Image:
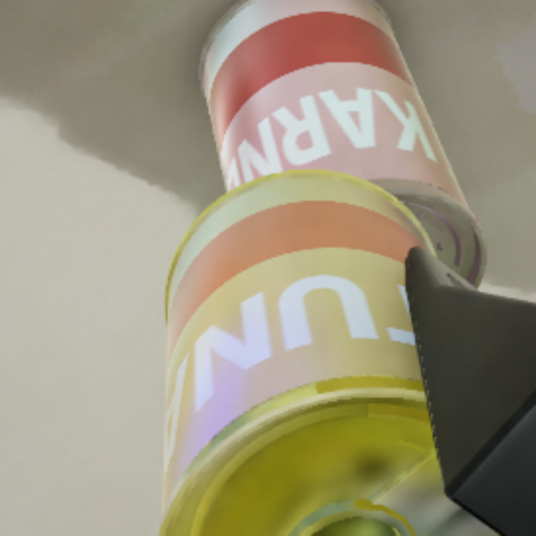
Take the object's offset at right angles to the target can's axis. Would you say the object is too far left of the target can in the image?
Yes

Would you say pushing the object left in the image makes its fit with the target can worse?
Yes

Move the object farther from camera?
Yes

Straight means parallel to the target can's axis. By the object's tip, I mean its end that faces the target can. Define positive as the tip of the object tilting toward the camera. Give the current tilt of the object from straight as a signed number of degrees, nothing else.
-21

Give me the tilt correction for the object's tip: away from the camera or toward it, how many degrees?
Toward the camera, 21°
